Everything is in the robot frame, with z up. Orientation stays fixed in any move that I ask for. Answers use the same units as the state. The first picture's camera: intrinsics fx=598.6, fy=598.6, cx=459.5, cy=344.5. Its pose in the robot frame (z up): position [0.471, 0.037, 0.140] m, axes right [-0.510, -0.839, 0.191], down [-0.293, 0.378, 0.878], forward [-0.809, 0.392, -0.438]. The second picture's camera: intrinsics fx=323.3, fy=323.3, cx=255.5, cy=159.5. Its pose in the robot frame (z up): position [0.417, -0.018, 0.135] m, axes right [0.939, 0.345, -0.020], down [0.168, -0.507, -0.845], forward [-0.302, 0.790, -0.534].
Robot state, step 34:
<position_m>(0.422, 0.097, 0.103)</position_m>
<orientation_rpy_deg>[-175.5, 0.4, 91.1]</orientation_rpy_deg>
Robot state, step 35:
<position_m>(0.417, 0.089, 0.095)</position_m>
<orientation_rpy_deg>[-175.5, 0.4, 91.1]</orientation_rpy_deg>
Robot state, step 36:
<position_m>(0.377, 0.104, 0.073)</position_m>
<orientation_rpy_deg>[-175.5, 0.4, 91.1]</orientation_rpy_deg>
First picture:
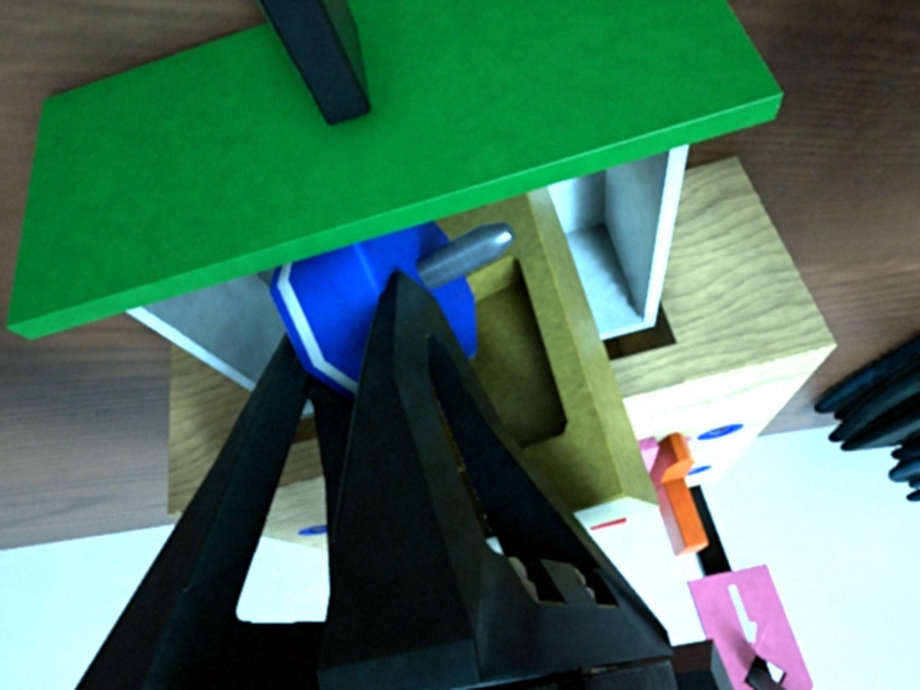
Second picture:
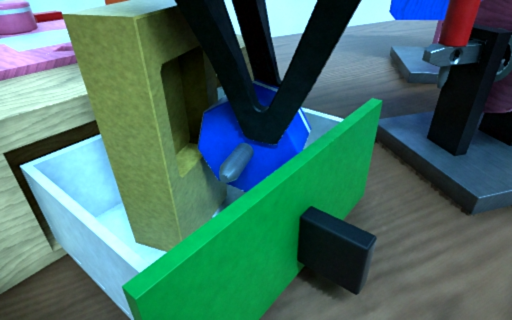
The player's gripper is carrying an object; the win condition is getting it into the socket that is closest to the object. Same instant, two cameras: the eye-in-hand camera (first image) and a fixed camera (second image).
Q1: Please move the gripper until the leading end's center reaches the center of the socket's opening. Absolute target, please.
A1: (0.374, 0.093, 0.081)
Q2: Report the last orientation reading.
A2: [-175.5, 0.4, 91.1]
